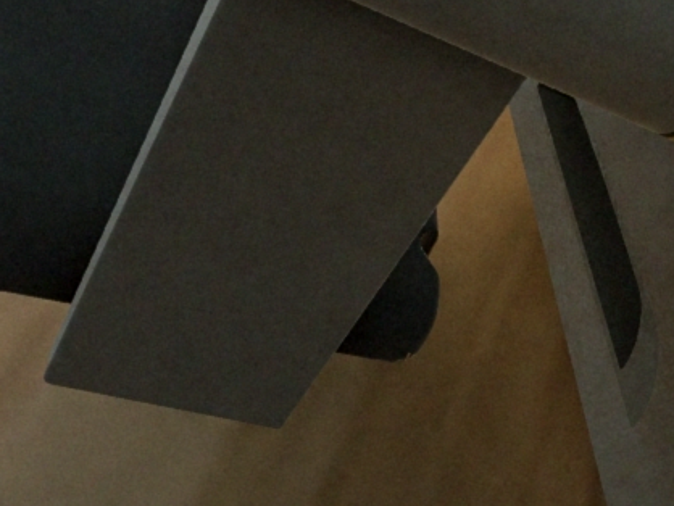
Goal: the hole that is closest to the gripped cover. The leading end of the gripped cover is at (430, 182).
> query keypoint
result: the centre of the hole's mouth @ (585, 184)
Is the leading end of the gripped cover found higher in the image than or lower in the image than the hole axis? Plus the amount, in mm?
Lower, 7.1 mm
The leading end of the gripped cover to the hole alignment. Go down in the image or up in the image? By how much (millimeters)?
Up, 7.1 mm
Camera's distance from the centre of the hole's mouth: 14.6 cm
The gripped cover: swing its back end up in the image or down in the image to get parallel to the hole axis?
Up
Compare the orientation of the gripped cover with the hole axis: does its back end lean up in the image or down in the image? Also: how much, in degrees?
Down, 3 deg
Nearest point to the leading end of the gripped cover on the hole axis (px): (455, 137)
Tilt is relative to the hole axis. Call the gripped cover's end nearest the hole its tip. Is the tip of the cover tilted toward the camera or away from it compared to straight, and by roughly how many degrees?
Toward the camera, 2°
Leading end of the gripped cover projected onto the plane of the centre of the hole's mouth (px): (559, 225)
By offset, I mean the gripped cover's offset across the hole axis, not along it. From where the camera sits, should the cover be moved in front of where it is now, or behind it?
in front
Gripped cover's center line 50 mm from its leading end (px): (35, 72)
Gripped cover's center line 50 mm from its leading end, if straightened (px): (41, 51)
